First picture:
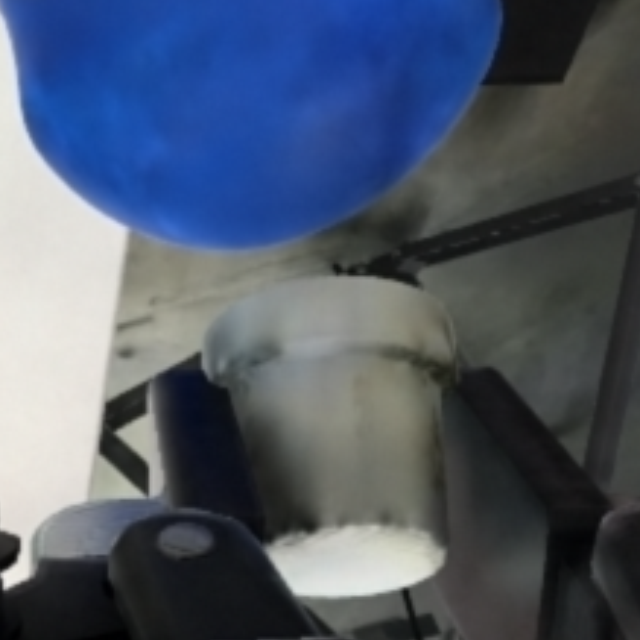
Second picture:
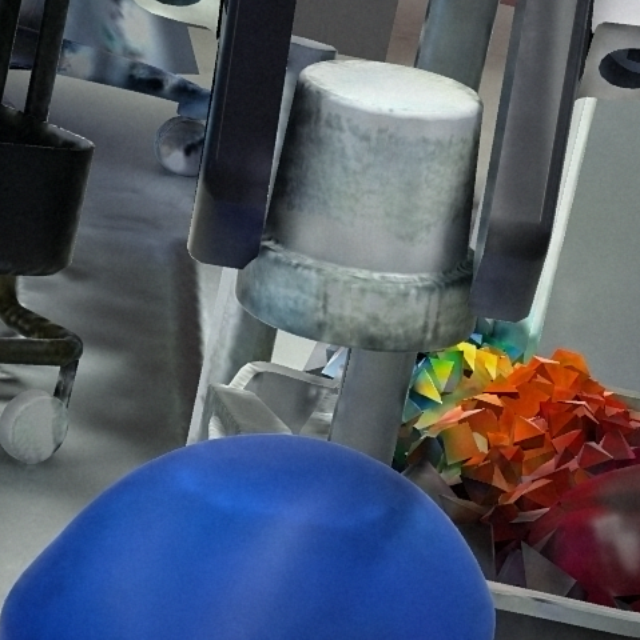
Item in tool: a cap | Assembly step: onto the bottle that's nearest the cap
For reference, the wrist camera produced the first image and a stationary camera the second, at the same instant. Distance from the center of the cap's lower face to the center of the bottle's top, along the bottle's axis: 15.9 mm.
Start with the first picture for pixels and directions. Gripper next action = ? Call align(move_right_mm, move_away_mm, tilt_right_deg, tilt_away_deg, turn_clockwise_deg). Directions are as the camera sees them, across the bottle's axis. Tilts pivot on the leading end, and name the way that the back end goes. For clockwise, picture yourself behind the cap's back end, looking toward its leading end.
align(0.5, -4.9, 5, -6, 0)
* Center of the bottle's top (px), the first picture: (299, 191)
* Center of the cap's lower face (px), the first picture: (324, 338)
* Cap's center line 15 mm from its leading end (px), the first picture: (337, 471)
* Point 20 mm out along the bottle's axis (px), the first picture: (331, 342)
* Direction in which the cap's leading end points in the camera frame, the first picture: [0.01, -0.89, 0.45]
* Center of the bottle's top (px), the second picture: (314, 445)
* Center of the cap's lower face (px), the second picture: (354, 311)
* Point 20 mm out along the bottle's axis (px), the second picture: (355, 264)
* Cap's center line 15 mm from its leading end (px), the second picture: (376, 176)
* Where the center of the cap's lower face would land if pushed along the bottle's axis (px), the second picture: (321, 456)
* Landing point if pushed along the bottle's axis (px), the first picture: (300, 221)
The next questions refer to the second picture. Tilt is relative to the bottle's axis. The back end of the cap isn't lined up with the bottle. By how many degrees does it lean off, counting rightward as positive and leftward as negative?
-3°
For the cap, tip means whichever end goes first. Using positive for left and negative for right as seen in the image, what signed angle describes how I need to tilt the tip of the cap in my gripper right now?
3°
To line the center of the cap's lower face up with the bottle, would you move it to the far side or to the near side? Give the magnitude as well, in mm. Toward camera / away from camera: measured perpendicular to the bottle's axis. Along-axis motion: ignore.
4.8 mm to the far side
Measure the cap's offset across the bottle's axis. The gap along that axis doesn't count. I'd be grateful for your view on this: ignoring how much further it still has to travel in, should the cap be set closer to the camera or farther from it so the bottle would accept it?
farther
